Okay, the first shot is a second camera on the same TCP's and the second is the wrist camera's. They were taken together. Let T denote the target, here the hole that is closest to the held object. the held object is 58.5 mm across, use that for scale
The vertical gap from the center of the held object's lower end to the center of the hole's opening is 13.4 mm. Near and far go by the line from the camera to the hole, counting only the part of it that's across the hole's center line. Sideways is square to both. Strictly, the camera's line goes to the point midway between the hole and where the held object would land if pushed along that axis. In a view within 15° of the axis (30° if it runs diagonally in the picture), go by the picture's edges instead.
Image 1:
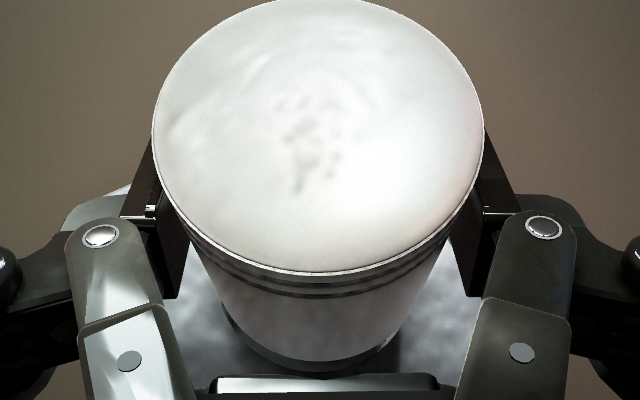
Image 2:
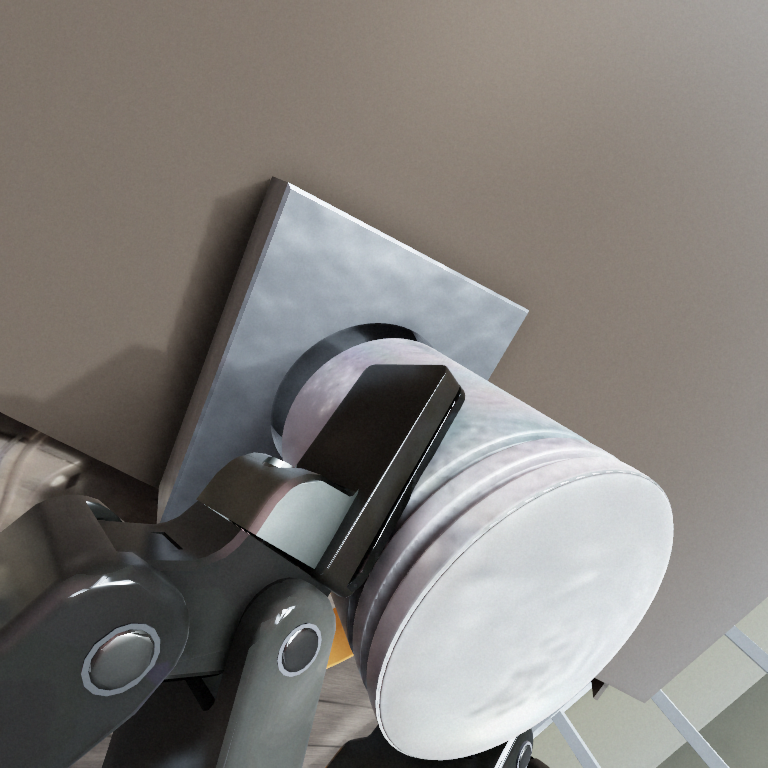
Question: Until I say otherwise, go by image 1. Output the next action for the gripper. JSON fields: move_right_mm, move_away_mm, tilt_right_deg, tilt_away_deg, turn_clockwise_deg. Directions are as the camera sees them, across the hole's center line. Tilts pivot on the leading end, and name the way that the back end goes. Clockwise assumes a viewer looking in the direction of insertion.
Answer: {"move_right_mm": 0.3, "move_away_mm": -0.1, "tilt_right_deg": 6, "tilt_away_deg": -2, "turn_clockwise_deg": 0}
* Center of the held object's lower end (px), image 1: [319, 255]
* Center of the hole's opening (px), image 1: [316, 268]
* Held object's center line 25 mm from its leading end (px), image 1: [318, 217]
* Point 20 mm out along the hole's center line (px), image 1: [322, 248]
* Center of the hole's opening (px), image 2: [365, 410]
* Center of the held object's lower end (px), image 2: [381, 433]
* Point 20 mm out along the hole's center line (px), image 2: [389, 447]
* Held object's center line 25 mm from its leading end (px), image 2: [420, 480]
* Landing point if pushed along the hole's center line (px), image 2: [365, 410]
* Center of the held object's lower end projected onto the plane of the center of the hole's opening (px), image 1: [315, 268]
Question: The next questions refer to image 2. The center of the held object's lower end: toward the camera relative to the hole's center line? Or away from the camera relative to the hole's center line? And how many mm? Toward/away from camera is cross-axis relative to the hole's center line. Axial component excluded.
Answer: 0 mm
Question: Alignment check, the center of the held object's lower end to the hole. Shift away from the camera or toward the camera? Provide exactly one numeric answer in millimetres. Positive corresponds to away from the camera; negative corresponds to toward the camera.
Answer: 0
